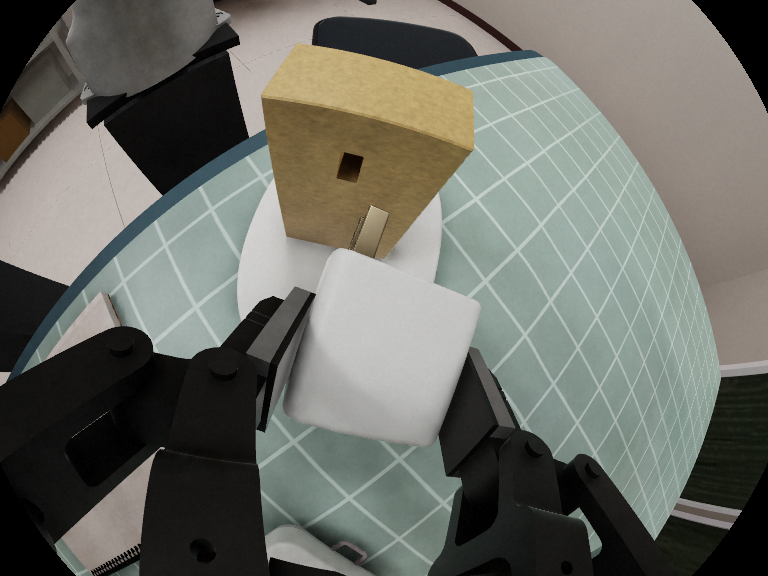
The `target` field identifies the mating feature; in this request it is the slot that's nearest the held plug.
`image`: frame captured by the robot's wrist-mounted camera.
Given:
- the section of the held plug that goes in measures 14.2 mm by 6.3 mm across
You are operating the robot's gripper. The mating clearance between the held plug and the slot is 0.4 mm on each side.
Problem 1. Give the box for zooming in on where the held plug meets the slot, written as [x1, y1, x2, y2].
[210, 110, 520, 420]
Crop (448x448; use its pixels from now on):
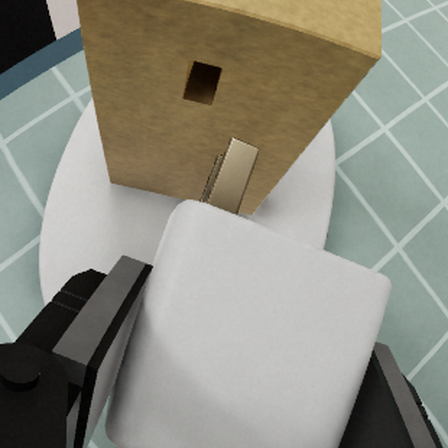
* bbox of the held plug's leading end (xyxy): [216, 135, 261, 165]
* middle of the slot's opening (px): (201, 84)
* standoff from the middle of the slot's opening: 13.1 mm
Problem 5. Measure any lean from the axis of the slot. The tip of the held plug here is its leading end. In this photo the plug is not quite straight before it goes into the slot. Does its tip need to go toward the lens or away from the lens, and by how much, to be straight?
Away from the lens, 7.9°
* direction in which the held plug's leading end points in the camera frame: [0.32, -0.94, 0.12]
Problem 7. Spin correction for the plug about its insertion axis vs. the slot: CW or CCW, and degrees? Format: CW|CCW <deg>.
CCW 5.1
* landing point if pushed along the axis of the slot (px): (248, 101)
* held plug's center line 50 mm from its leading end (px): (156, 383)
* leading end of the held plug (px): (237, 151)
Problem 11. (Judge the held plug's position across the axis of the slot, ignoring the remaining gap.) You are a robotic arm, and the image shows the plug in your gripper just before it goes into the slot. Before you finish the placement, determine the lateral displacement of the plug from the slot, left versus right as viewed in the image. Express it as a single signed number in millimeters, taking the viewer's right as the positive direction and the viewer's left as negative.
+10.9 mm
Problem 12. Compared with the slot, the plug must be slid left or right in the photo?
Left
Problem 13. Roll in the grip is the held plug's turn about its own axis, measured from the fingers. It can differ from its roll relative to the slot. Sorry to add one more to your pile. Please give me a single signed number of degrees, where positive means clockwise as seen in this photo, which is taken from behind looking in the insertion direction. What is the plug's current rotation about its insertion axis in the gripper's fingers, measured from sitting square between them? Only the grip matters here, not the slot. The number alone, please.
7.0
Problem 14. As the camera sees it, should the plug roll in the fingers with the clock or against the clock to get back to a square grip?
against the clock
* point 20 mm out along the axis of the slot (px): (179, 164)
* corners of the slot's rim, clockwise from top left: (189, 59), (223, 67), (211, 105), (182, 98)
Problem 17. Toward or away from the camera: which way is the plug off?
Away from the camera
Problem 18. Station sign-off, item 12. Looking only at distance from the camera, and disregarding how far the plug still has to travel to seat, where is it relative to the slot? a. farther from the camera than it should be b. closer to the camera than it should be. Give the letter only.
a
